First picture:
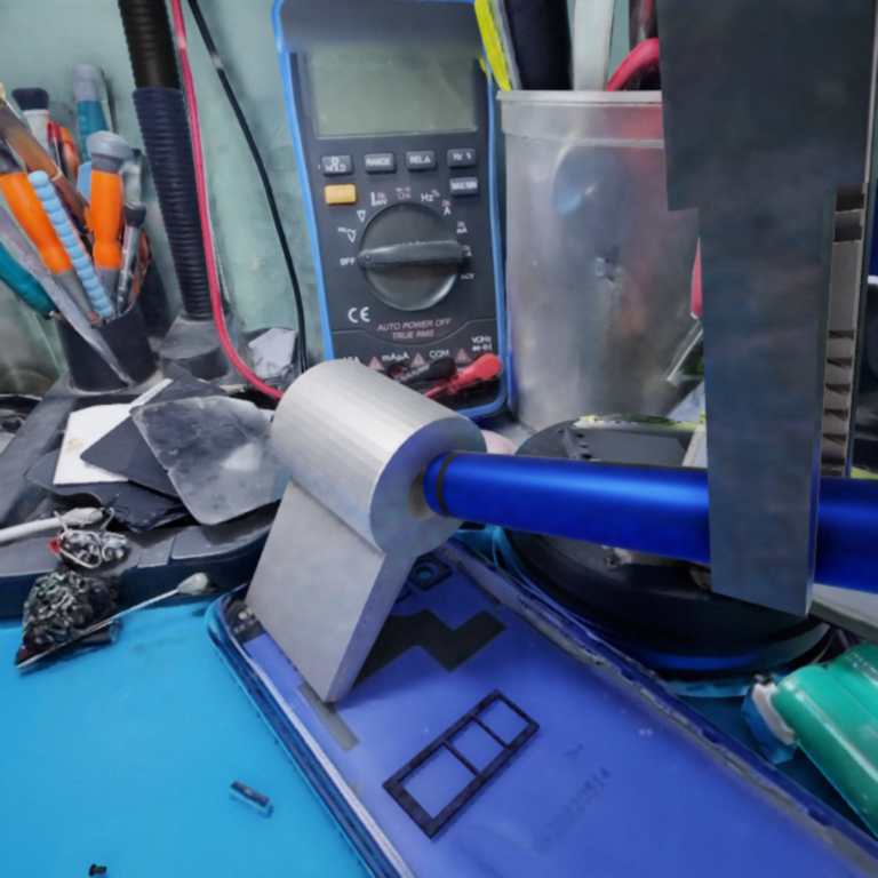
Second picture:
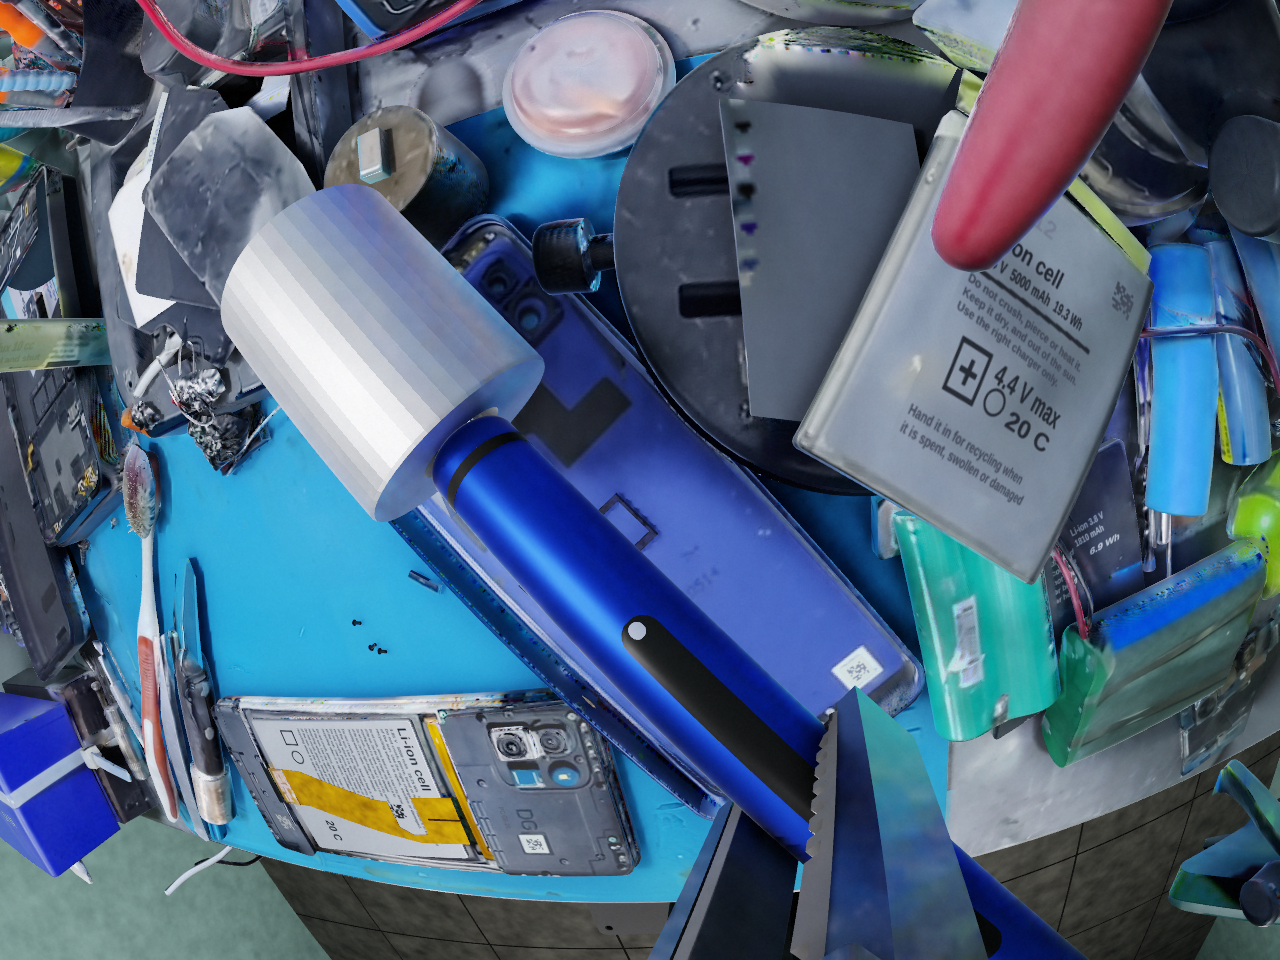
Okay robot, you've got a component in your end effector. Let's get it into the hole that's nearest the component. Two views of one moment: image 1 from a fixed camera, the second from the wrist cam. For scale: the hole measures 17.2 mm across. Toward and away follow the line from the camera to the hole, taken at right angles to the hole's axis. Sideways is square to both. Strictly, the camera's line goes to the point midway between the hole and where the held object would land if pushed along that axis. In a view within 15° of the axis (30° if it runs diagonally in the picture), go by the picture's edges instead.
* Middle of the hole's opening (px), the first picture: (433, 489)
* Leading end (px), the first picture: (442, 482)
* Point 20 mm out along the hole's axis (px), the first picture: (490, 527)
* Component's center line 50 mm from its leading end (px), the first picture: (633, 506)
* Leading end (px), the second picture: (467, 449)
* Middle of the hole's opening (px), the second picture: (461, 443)
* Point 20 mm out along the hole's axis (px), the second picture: (541, 527)
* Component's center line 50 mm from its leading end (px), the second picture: (685, 674)
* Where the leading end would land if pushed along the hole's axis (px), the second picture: (458, 440)
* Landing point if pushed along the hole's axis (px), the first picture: (436, 479)
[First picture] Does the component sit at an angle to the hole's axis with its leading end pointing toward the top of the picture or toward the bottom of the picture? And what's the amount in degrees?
Down, 18°
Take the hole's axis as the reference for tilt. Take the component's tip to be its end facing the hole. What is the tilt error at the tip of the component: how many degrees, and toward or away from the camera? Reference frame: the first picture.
9° away from the camera
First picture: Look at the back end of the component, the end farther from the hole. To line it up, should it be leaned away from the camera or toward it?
Away
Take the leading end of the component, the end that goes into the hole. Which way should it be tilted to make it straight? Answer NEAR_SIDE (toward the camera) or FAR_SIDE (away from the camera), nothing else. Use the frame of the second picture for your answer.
NEAR_SIDE
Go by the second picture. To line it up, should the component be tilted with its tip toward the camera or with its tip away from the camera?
Tilt it 20° with its tip toward the camera.
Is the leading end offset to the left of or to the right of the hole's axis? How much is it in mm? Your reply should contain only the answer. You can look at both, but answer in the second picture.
0 mm
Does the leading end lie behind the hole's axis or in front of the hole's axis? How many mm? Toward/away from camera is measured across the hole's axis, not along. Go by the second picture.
In front, 3 mm
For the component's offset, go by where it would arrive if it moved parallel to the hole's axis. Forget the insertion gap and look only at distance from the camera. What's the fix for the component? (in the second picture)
Move it away from the camera.
